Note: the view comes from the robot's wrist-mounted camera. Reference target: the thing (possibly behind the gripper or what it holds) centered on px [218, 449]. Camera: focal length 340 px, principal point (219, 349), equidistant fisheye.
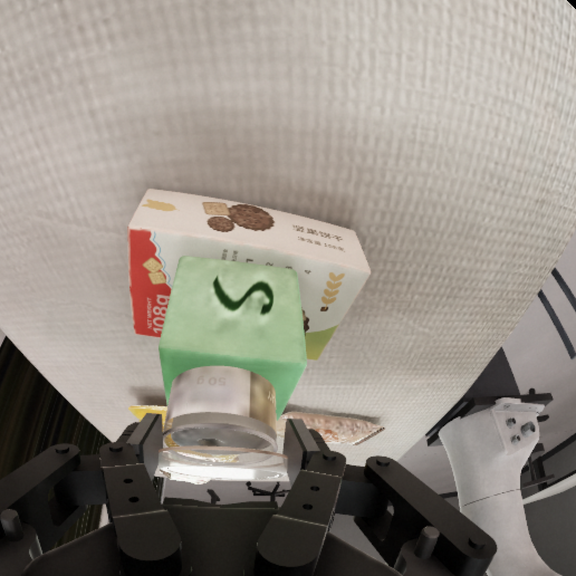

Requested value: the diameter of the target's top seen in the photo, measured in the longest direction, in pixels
119 px

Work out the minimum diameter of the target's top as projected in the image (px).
38 px

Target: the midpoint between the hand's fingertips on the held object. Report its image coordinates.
(223, 438)

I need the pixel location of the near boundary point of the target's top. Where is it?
(219, 427)

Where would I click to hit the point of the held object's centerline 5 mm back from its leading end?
(223, 468)

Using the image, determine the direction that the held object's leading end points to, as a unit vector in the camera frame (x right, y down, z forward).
[0.06, -0.89, 0.45]

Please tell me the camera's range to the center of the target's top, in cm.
17.2 cm

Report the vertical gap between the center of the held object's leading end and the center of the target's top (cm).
0.60 cm

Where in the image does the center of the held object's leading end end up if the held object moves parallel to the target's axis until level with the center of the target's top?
(224, 446)

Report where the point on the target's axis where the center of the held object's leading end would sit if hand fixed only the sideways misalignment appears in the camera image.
(217, 461)

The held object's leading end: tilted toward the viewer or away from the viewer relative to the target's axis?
toward

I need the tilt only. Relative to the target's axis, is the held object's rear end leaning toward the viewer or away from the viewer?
away

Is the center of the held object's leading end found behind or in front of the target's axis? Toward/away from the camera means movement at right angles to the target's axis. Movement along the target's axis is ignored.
in front

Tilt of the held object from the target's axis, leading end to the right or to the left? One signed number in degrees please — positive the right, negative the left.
-0.8
